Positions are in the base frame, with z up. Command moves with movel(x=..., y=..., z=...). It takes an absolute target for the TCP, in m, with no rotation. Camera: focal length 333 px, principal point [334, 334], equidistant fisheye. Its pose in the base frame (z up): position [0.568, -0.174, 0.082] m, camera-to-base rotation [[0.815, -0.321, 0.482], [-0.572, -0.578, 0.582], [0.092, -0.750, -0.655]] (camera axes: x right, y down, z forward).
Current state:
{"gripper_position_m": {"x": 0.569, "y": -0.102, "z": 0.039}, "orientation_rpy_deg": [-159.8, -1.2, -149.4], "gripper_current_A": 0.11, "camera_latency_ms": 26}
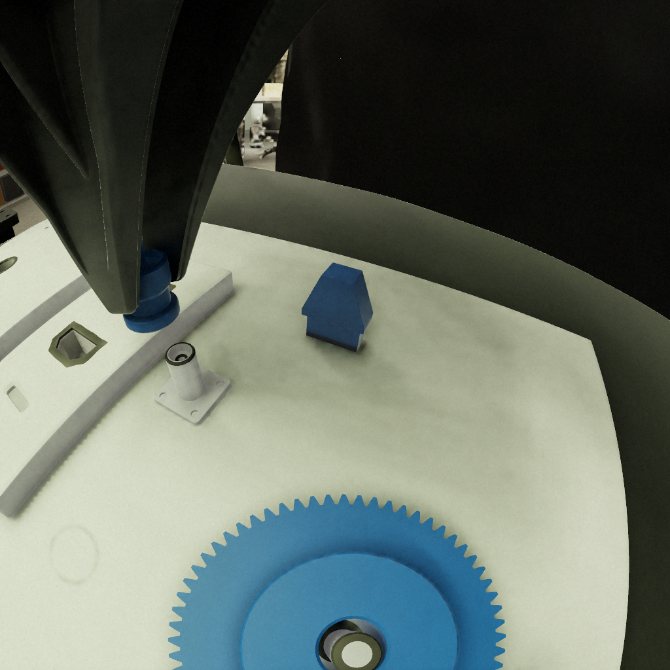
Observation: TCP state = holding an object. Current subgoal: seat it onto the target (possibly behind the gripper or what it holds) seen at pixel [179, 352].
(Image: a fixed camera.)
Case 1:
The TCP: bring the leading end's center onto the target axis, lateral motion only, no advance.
movel(x=0.573, y=-0.108, z=0.039)
